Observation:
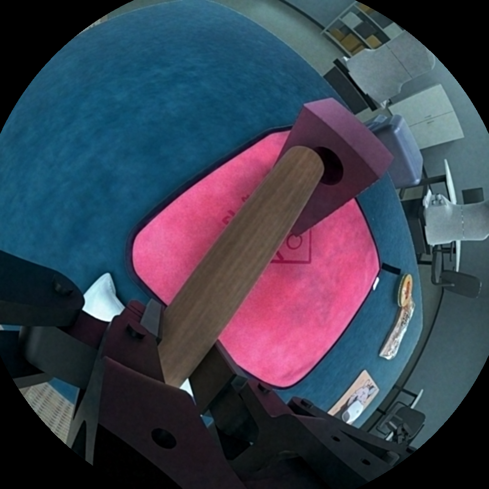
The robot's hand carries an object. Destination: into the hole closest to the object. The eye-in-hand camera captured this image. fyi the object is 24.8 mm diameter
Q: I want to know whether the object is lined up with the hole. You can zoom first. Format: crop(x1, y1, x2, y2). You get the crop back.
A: crop(150, 80, 420, 350)
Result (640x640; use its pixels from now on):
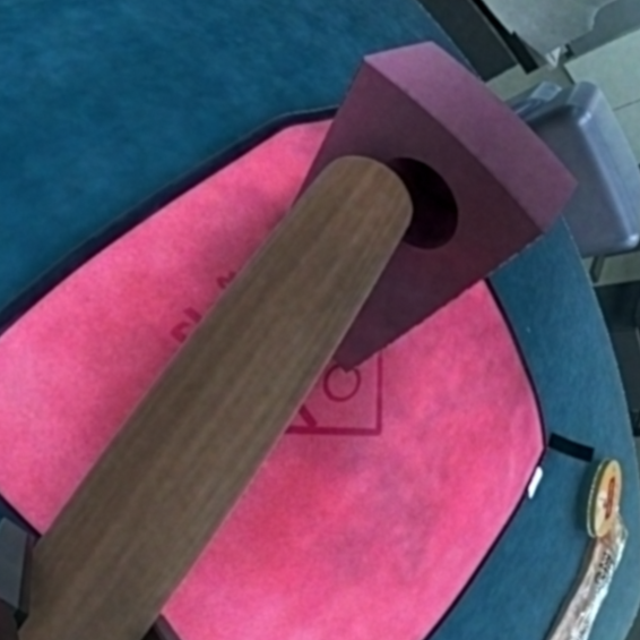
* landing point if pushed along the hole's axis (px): [383, 183]
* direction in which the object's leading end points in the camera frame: [0.56, -0.79, 0.26]
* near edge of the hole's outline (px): [447, 183]
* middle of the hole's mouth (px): [413, 204]
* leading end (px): [368, 193]
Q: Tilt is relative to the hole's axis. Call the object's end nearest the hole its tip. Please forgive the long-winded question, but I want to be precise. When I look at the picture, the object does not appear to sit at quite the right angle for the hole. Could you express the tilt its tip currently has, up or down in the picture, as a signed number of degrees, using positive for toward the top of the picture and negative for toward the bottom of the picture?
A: +14°
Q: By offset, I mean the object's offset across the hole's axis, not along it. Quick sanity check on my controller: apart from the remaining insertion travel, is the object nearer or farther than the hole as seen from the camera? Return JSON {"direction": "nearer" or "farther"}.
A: {"direction": "farther"}
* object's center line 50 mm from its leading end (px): [266, 340]
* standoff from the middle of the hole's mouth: 7.2 mm
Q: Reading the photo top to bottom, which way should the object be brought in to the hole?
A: Toward the bottom
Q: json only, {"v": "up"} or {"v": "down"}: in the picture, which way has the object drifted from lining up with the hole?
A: {"v": "up"}
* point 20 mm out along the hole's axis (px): [369, 237]
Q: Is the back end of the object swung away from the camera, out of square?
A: No
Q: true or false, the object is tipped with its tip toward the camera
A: false
